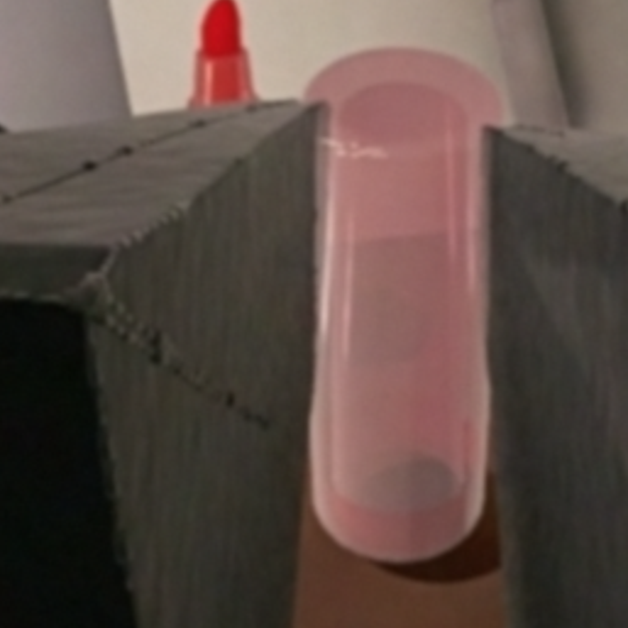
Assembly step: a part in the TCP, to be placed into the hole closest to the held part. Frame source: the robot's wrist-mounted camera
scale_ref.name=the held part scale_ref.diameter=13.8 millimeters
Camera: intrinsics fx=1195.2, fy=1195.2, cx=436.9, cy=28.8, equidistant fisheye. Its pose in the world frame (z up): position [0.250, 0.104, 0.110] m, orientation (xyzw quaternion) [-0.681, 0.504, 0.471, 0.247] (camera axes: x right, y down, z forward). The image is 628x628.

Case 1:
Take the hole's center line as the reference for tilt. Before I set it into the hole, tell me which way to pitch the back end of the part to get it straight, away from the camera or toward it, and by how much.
Away from the camera by 7°
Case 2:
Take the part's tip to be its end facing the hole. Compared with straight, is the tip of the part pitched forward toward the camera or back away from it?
The tip is pitched back away from the camera.
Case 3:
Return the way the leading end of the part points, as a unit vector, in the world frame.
[-1.00, 0.07, -0.06]
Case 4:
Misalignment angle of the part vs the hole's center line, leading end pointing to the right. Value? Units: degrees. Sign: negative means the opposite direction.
0
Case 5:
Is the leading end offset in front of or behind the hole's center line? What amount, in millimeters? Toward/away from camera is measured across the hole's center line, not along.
0 mm
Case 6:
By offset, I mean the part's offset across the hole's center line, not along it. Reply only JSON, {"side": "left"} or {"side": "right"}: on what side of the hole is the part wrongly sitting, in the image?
{"side": "left"}
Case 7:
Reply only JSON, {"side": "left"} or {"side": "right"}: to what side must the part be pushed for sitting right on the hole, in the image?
{"side": "right"}
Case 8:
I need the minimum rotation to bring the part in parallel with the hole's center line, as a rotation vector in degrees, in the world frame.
[0, 4, 7]
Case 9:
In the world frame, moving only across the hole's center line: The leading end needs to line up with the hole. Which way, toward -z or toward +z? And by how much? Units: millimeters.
-z, 3 mm
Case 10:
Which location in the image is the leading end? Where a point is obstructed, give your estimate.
(398, 495)
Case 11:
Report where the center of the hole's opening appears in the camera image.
(438, 518)
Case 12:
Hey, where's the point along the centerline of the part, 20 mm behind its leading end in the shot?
(399, 318)
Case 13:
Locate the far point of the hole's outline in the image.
(439, 458)
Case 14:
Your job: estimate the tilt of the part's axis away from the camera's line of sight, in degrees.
39°
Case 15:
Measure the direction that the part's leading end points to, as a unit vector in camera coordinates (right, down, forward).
[-0.03, 0.88, 0.48]
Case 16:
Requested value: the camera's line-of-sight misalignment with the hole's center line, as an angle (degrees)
46°
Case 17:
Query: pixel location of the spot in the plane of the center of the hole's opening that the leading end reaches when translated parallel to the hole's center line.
(397, 518)
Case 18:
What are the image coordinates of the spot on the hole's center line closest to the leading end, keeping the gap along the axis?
(439, 495)
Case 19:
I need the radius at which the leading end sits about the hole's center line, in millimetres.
3 mm
